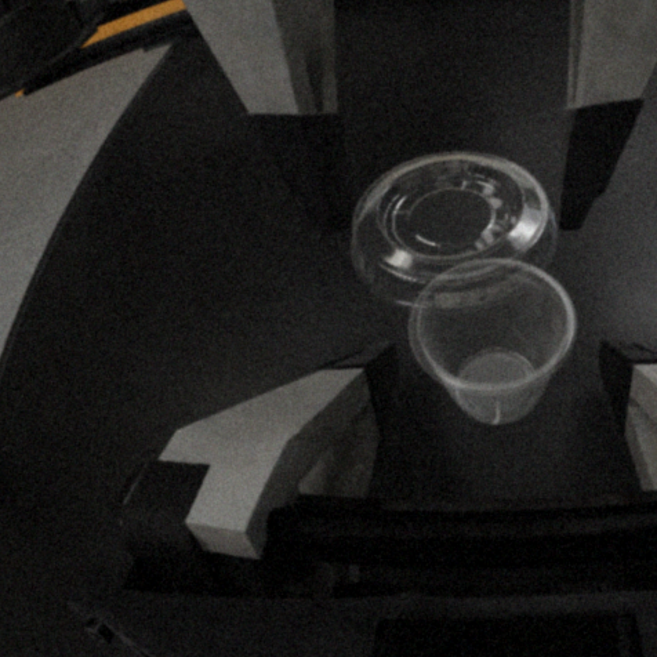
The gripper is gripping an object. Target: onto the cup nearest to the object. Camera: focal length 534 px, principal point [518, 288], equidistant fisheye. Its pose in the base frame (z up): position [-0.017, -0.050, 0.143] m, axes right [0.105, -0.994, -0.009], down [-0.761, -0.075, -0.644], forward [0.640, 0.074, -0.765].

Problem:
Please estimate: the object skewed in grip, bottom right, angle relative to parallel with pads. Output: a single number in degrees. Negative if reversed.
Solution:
0
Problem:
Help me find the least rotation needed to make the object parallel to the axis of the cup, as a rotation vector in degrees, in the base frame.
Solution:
[-1, 0, 0]
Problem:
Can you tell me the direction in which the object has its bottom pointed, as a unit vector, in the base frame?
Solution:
[0.00, 0.01, -1.00]
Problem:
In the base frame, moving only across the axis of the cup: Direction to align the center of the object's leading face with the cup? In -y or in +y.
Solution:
-y
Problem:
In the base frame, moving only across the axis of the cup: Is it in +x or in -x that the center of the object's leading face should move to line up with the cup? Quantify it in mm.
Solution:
-x, 3.8 mm
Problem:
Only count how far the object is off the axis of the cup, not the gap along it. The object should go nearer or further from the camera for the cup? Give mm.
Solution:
Nearer, 5.6 mm.
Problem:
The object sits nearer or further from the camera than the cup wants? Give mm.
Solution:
Further, 5.6 mm.
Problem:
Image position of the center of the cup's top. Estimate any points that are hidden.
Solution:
[492, 318]
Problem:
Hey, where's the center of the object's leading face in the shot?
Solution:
[453, 231]
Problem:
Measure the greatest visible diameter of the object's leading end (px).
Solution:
208 px
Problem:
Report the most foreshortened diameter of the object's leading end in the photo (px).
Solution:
147 px
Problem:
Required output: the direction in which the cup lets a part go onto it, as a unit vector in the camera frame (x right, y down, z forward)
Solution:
[0.01, 0.64, 0.76]
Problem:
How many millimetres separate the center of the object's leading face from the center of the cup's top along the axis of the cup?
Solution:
26.8 mm
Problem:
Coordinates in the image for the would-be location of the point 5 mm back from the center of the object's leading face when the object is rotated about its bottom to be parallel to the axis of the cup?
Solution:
[450, 214]
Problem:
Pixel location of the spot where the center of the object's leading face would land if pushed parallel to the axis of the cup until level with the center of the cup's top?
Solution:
[463, 304]
